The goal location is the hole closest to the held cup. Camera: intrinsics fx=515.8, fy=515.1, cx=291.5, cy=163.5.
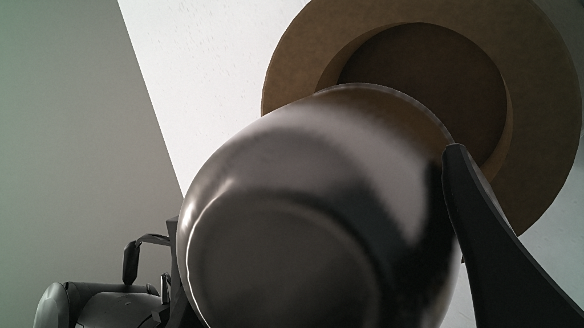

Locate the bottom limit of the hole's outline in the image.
(399, 217)

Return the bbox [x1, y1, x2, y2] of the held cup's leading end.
[270, 82, 465, 269]

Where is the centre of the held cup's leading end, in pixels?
(361, 181)

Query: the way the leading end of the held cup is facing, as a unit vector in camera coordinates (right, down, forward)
[0.36, -0.32, 0.88]

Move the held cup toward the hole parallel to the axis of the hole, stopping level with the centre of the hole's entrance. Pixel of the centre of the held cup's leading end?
(373, 164)

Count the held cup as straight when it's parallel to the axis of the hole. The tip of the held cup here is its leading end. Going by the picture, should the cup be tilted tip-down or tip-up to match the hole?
tip-down

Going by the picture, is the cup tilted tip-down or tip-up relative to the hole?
tip-up

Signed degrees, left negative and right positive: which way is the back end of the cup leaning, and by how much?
-2°

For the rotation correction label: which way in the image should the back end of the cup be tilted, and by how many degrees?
Right, 2°

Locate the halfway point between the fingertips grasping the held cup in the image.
(330, 211)

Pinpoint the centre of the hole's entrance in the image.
(405, 124)

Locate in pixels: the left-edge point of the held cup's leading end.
(269, 171)

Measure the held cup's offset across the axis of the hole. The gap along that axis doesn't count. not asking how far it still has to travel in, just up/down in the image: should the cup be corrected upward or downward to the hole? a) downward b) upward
b

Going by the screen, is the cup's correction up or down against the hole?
The correction is up on the screen.

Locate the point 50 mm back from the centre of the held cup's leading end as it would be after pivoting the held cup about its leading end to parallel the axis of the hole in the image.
(323, 233)

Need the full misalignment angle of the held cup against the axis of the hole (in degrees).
5 degrees
